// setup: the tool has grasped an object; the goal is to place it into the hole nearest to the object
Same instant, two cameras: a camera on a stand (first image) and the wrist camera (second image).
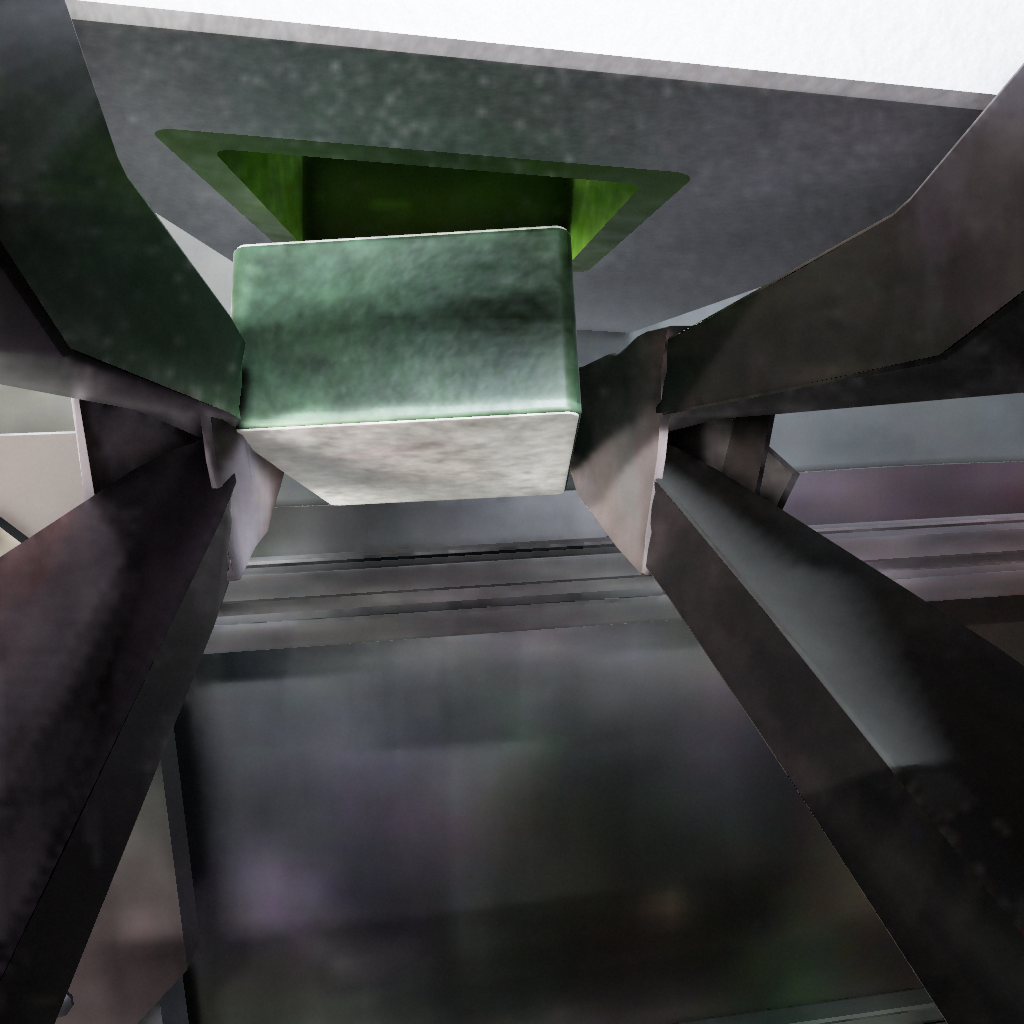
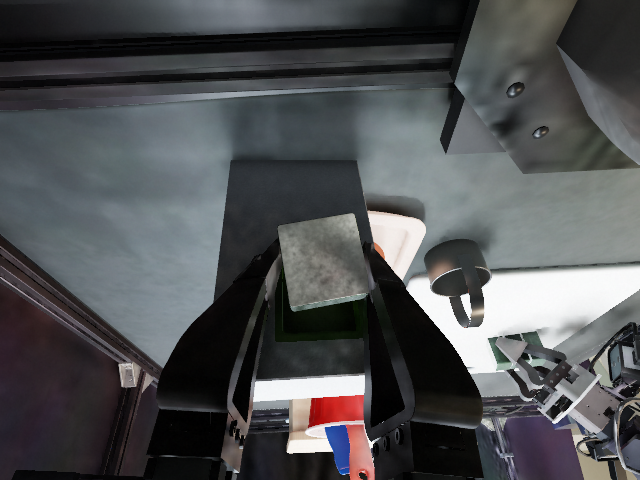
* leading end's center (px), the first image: [426, 315]
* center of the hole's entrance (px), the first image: [436, 223]
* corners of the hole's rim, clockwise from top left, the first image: [210, 148], [642, 184], [566, 266], [304, 248]
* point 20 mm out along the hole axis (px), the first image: [431, 399]
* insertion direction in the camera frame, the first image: [0.05, -0.99, -0.16]
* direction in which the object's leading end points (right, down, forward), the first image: [-0.04, -0.98, 0.19]
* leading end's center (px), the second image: [321, 267]
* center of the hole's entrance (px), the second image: [319, 295]
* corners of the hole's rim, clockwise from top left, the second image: [281, 264], [351, 262], [361, 330], [282, 334]
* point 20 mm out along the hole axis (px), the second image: [322, 274]
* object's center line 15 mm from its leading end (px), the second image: [322, 261]
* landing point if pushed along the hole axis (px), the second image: [320, 277]
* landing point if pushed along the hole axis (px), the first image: [428, 243]
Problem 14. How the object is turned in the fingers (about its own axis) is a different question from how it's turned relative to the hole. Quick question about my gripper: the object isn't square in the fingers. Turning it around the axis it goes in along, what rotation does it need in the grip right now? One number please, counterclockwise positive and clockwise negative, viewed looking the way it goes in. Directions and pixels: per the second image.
-13.6°
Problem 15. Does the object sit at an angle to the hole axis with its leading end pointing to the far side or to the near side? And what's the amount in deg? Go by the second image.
far side, 21.2 degrees
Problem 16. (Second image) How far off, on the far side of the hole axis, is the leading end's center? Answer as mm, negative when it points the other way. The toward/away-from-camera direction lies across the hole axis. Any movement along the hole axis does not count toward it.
+10.6
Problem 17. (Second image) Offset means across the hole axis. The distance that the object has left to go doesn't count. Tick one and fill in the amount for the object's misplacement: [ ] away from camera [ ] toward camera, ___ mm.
Away from camera, 10.6 mm
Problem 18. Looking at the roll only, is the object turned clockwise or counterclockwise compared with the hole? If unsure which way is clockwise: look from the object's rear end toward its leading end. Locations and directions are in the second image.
counterclockwise
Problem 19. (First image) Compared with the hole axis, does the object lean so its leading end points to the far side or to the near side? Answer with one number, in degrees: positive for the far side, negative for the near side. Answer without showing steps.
+21.0
